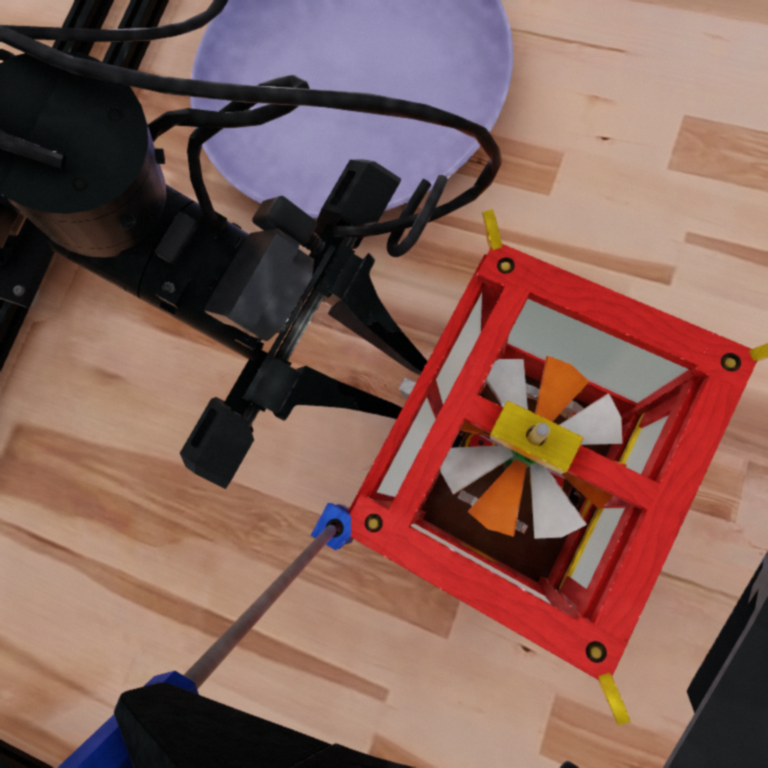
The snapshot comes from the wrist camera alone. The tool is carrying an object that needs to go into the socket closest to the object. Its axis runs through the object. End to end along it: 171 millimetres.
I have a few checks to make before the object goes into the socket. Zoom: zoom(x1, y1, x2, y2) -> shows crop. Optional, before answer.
zoom(270, 490, 370, 590)
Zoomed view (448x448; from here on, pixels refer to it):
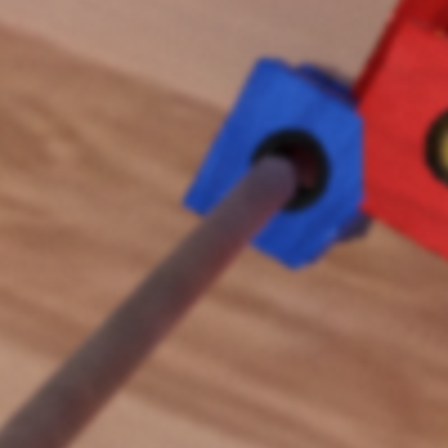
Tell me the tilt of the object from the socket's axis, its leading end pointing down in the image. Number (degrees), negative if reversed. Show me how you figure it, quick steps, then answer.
Leading end at (282, 169)
50 mm back along its center line: (120, 346)
If it were straight, that would be at (133, 189)
The difference has a component of 158.0 px down in the image
At about 13.44 px/mm, that's 158.0 / 13.44 = 11.8 mm
Its rear end leans asin(11.8 / 50) = 14° that way, so its leading end points up in the image
So: -14
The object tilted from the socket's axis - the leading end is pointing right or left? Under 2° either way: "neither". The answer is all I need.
neither
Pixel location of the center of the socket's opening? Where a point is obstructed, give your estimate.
(290, 170)
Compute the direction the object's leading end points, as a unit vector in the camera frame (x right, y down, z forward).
[0.17, -0.03, 0.99]
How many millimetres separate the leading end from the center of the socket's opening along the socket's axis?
Can't tell exactly from nearly end-on: about 0 to 19 mm. A side view would settle it.
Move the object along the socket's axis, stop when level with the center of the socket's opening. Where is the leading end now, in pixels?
(291, 168)
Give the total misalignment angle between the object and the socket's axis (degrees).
14
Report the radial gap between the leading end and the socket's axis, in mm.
0.2
